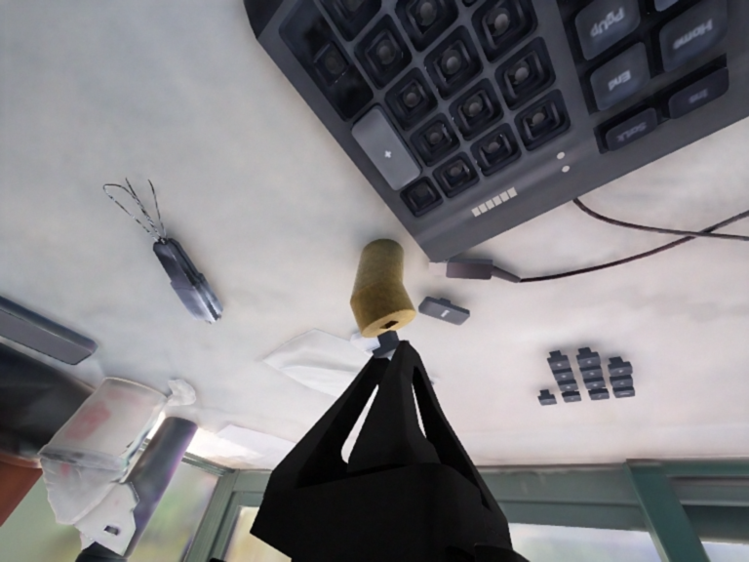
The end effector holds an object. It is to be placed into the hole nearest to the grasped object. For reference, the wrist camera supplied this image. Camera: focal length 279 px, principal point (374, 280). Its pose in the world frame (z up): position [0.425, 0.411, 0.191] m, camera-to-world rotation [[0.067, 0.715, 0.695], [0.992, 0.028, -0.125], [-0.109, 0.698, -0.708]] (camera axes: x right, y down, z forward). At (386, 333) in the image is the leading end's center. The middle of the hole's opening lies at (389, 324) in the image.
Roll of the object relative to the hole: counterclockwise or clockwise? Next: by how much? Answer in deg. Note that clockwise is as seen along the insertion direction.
Unclear from this view: somewhere between 15.0° clockwise and 16.0° counterclockwise. I'd look again from closer, or from another side.
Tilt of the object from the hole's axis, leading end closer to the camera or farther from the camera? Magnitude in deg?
Closer, 3.4°
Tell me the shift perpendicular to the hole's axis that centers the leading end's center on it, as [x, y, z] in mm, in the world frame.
[3.5, 3.2, -2.9]
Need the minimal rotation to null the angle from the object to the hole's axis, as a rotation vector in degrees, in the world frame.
[-2, -3, 2]
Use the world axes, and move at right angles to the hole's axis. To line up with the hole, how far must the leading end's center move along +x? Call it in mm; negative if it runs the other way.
3.5
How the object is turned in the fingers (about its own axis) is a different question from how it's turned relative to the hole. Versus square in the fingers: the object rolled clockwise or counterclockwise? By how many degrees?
Hard to tell from this view: probably between 16.0° clockwise and 15.0° counterclockwise. I'd look again from closer, or from another side.
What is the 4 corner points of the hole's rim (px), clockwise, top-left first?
(378, 328), (391, 320), (399, 321), (387, 329)
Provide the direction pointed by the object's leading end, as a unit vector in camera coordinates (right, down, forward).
[-0.31, -0.87, 0.38]
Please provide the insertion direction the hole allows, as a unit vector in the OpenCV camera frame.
[-0.35, -0.83, 0.44]
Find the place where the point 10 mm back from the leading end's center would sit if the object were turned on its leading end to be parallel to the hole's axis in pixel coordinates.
(393, 349)
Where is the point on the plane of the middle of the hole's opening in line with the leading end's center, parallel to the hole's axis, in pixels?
(383, 325)
